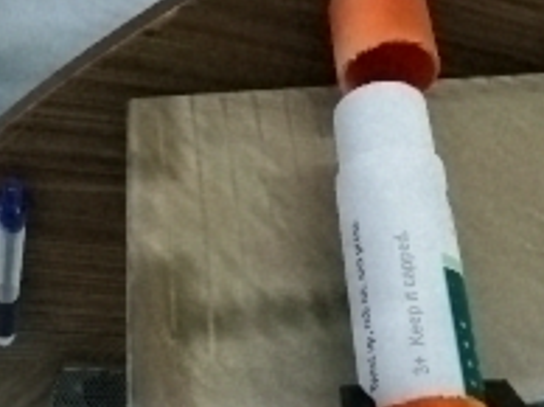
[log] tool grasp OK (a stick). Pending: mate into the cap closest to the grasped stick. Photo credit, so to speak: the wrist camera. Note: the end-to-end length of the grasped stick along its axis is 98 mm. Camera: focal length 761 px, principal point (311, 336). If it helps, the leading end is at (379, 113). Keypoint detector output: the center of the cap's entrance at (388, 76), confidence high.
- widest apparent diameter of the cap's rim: 94 px
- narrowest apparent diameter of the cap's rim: 61 px
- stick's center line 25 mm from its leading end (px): (392, 197)
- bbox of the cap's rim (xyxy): [343, 43, 435, 106]
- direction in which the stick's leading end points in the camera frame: [-0.09, -0.92, 0.38]
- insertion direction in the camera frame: [-0.11, -0.92, 0.37]
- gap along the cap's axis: 11.6 mm
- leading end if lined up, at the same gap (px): (395, 112)
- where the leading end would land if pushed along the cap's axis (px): (373, 76)
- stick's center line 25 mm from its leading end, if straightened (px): (393, 197)

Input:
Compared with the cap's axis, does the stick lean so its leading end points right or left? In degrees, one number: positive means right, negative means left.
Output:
1

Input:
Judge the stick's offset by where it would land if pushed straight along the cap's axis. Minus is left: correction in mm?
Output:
3.9 mm

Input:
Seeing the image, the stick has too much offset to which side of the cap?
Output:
The left
